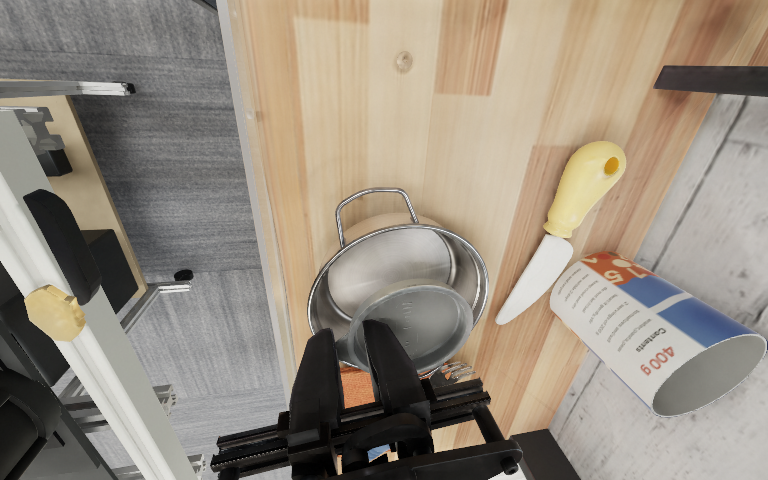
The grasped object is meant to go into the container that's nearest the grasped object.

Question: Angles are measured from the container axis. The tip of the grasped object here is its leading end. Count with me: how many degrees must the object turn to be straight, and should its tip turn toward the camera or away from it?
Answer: 4 degrees, away from the camera.

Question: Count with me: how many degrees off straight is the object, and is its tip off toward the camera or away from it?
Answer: 4 degrees, toward the camera.

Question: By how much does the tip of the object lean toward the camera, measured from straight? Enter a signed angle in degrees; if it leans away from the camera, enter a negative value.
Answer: 4°

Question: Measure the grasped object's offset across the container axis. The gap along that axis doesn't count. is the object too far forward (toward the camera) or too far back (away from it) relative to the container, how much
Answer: too far back, 5.5 mm
